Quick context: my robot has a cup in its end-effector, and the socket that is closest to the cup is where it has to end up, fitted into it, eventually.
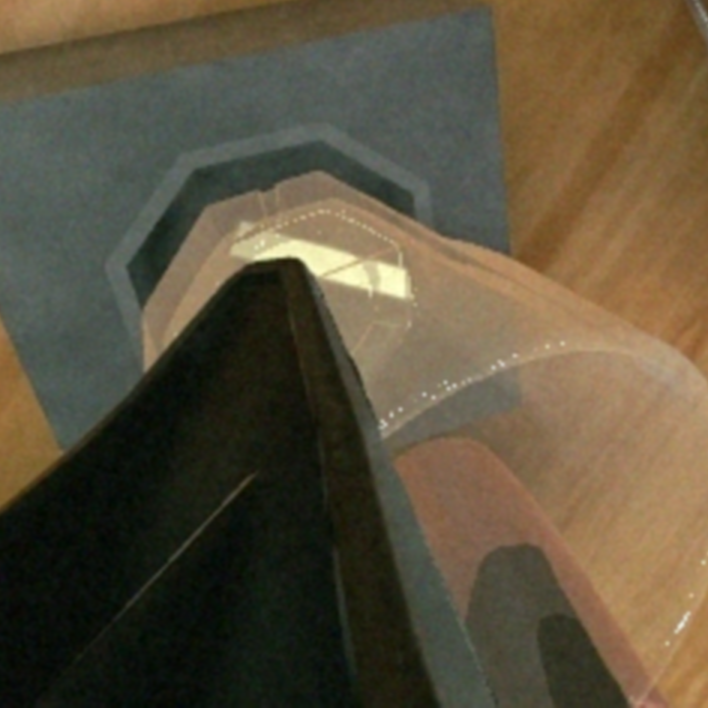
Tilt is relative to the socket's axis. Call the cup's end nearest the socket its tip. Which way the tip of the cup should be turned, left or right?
It should be turned to the right.
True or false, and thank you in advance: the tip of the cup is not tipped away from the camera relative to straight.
False
